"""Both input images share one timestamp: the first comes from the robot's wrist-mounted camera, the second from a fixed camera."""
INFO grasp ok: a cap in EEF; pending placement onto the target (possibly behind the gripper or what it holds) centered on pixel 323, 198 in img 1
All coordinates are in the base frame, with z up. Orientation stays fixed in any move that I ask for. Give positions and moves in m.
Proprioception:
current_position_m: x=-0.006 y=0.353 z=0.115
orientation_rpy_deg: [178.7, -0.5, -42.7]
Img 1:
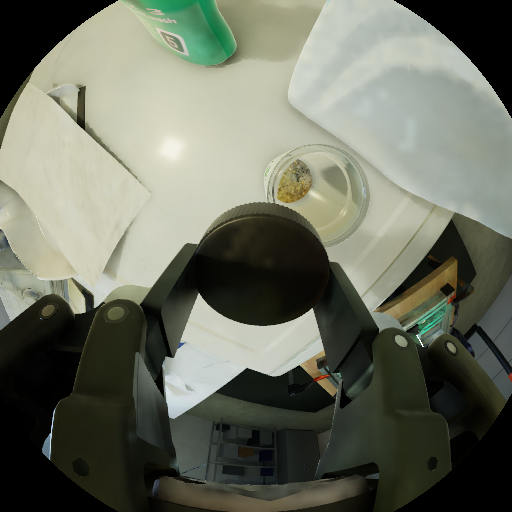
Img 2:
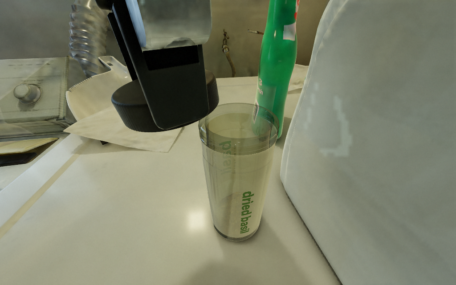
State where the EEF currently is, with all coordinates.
x=-0.006 y=0.353 z=0.115
